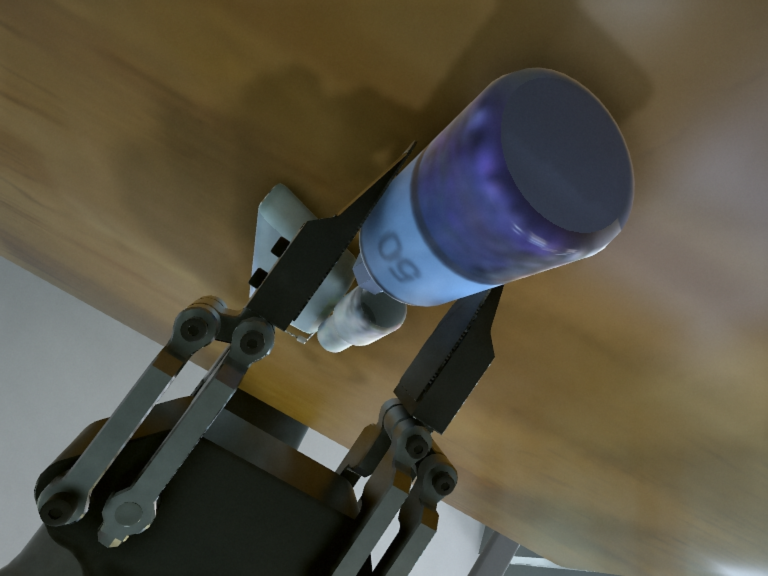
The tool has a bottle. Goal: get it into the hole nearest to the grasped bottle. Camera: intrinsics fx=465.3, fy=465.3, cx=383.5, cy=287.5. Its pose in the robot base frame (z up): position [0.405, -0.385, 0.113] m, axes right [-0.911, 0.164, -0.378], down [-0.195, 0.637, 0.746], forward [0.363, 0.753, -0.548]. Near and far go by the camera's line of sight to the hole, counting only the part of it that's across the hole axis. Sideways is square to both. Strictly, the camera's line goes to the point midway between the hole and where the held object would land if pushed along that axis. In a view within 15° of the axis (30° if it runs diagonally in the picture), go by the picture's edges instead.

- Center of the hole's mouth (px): [383, 303]
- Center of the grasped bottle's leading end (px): [374, 271]
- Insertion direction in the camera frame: [-0.48, 0.33, 0.81]
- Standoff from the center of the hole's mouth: 4.9 mm
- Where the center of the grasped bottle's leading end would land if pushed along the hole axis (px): [368, 276]
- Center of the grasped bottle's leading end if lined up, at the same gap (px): [389, 299]

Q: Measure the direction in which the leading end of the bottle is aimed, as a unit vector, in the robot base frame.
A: [0.64, 0.74, -0.20]

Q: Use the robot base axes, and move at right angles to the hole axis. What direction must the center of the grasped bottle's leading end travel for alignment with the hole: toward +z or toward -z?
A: +z

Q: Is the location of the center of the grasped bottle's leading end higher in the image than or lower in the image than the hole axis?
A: Higher

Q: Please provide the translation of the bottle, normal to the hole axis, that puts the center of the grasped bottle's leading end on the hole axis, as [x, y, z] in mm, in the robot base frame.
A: [-7.4, 6.7, 6.2]

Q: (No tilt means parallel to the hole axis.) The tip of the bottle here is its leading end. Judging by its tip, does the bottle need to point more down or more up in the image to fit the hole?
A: down

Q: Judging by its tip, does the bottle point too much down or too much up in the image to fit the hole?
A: up

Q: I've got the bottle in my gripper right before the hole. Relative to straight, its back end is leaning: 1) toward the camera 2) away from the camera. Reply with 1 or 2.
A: 1

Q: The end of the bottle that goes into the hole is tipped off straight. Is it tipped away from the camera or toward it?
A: away
